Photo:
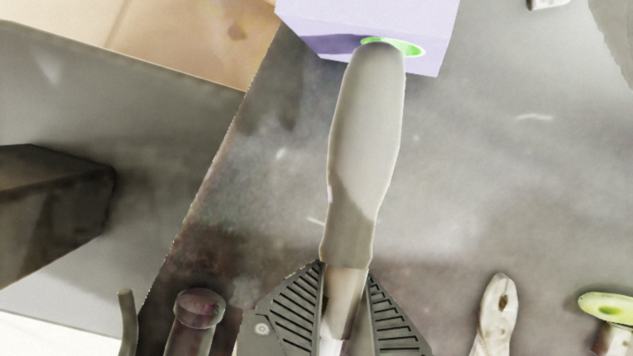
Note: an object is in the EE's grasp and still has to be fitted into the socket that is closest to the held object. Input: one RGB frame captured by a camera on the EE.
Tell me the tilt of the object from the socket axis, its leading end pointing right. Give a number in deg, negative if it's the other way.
-1
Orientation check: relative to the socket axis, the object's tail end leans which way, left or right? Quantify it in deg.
right, 1°
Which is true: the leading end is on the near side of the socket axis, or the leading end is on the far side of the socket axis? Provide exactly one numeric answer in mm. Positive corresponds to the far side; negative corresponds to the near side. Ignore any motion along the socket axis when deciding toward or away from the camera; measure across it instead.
-6.2
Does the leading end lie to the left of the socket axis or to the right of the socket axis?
left
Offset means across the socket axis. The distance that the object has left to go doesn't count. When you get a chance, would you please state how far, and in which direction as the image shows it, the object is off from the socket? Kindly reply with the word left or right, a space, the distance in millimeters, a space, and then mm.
left 5.7 mm
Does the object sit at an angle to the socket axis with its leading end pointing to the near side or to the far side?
far side
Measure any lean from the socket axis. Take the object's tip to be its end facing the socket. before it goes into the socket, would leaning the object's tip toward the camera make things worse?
no
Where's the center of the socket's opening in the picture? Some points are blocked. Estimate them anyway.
[392, 47]
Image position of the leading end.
[380, 47]
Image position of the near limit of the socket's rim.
[394, 40]
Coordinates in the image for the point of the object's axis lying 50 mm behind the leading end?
[360, 145]
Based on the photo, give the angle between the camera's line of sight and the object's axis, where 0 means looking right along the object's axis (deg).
64°
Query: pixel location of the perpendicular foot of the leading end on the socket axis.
[391, 52]
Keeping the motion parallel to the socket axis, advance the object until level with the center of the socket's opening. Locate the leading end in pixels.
[381, 42]
